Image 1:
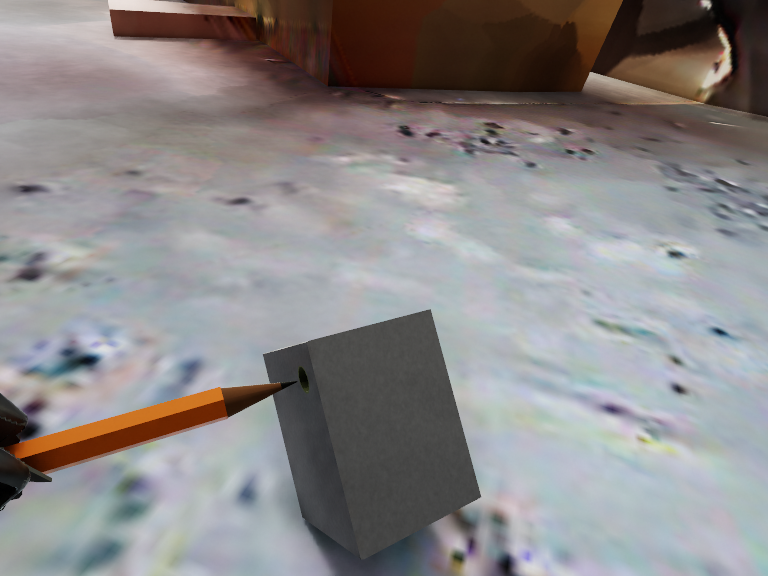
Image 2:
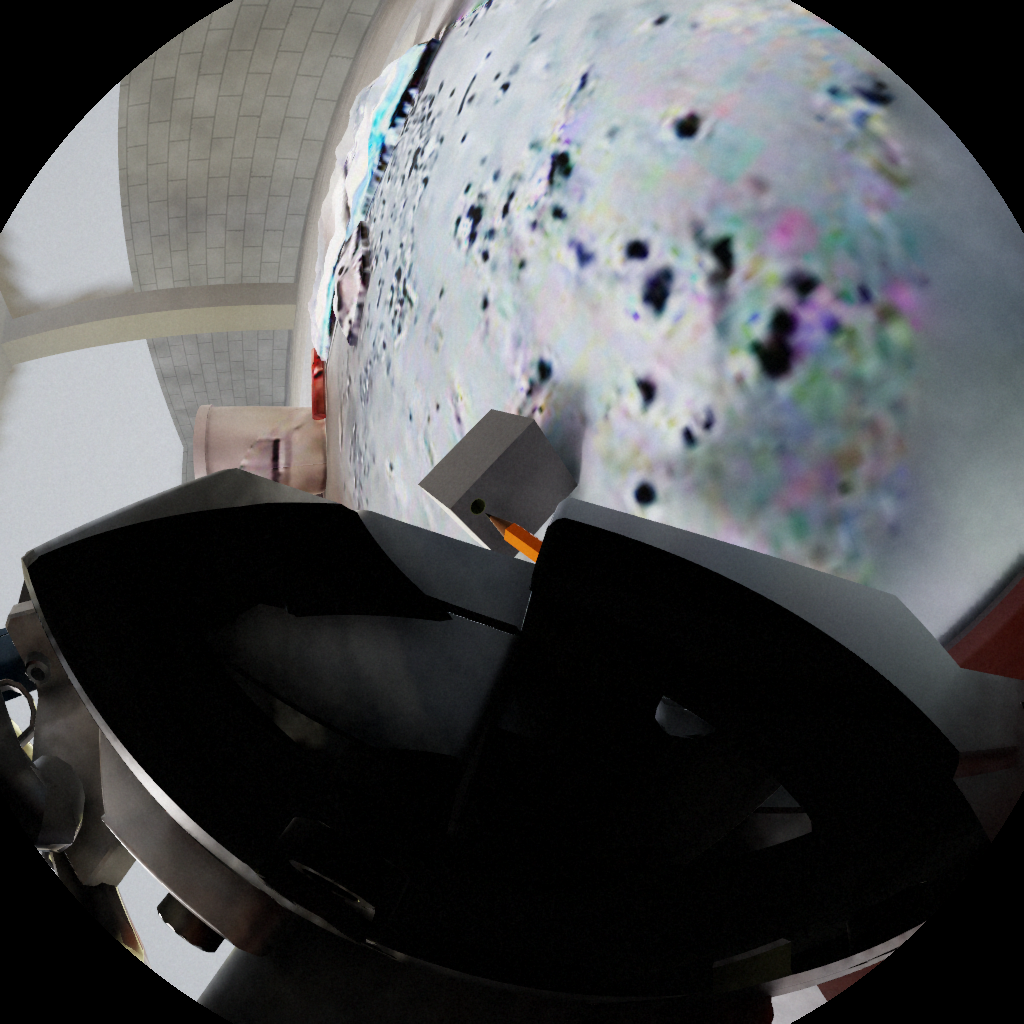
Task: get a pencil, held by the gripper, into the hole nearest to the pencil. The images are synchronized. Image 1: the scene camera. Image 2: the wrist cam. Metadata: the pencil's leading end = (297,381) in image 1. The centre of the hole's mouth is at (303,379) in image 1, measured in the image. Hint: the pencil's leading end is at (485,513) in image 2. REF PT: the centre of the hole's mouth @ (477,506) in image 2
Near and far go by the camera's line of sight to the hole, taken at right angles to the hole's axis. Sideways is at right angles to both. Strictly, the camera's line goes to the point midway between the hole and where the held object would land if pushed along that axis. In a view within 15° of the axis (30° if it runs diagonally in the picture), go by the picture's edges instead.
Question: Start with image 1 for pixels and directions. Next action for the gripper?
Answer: Swing the pencil's tail end 7° to the near side, pivoting on its leading end. Move the pencil 5 mm to the near side. Then push it straight in.
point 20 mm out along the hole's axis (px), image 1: (214,406)
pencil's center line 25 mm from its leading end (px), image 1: (186,413)
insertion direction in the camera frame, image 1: [0.85, -0.19, 0.49]
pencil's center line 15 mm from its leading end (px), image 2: (508,530)
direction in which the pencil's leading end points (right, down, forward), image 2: [-0.60, -0.40, 0.69]
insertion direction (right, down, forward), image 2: [-0.54, -0.32, 0.78]
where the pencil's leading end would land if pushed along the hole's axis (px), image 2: (485,513)
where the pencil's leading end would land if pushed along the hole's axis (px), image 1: (297,381)
